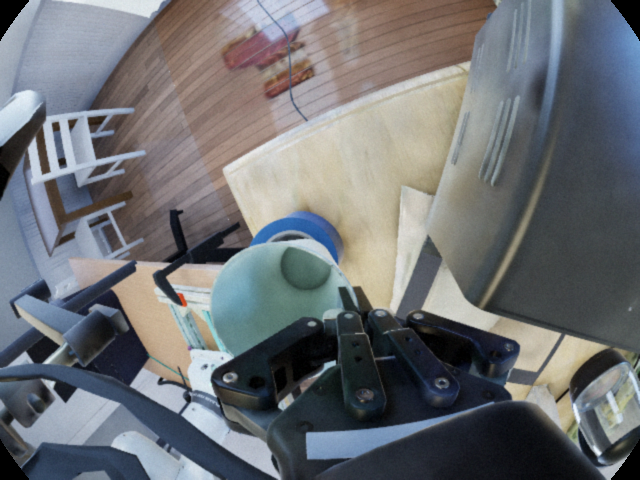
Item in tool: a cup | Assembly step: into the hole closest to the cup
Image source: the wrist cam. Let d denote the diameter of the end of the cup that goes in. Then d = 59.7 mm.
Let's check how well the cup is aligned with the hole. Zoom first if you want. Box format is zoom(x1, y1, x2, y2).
zoom(250, 210, 410, 370)
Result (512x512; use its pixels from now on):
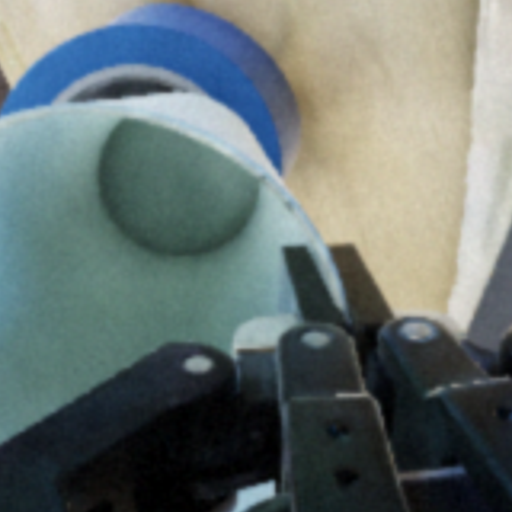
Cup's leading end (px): x=179, y=176
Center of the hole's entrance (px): x=133, y=171
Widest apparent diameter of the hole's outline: 194 px
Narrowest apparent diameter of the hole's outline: 192 px
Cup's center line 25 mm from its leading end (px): x=169, y=197
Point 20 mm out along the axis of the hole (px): x=129, y=171
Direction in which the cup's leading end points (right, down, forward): [0.06, -0.15, 0.99]

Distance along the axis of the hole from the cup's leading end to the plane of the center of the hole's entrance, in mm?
Hard to tell when looking along the axis: roughly 0 to 27 mm. A side view would help.
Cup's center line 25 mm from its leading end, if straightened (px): x=179, y=177
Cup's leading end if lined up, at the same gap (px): x=132, y=171
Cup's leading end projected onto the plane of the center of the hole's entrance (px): x=179, y=176

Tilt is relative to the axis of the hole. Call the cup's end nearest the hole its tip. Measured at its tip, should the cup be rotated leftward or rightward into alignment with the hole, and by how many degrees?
Leftward, 7°

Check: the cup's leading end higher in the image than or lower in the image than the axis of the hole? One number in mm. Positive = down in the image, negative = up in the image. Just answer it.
1

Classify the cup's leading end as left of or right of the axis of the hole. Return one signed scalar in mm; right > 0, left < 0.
15

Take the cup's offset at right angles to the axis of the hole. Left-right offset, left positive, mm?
-15 mm

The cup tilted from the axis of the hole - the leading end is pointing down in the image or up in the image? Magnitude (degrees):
14 degrees up

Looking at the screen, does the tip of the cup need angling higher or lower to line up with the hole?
Lower
